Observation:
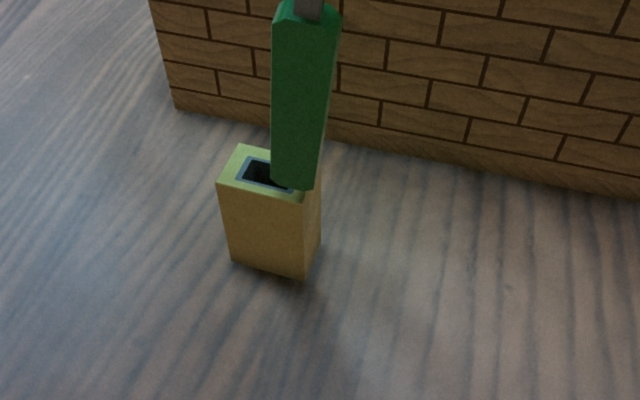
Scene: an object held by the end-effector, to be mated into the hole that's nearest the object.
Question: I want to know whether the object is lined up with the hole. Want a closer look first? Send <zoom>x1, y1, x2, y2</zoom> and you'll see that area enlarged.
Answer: <zoom>170, 20, 410, 260</zoom>
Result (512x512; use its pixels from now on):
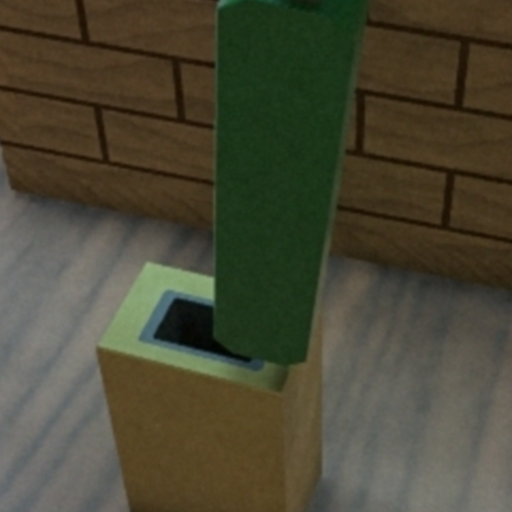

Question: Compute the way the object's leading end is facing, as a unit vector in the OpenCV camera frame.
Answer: [-0.08, 0.45, 0.89]

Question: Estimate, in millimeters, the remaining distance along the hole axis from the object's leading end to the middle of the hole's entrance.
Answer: 5 mm

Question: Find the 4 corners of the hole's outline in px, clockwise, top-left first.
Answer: (174, 296), (271, 320), (250, 363), (151, 338)

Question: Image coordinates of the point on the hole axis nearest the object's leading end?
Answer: (209, 301)

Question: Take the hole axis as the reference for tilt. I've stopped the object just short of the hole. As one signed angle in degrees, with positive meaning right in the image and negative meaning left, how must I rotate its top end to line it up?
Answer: -3.2°

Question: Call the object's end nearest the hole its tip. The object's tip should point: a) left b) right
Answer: b

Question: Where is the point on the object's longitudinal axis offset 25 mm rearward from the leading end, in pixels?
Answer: (274, 231)

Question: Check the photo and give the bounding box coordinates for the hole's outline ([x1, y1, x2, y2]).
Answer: [151, 296, 271, 363]

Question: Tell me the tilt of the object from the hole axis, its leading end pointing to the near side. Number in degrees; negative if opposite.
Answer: -13.4

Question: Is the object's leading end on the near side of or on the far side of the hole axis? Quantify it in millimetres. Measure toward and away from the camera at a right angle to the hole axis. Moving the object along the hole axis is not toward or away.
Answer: 8 mm to the near side

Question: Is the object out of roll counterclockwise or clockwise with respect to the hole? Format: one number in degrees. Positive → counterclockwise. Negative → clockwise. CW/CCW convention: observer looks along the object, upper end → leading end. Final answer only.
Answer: 4.7

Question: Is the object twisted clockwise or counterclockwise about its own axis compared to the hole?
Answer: counterclockwise

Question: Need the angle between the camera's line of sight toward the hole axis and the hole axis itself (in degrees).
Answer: 42.4

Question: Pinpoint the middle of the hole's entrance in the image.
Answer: (211, 329)

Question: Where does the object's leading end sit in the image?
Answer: (264, 340)
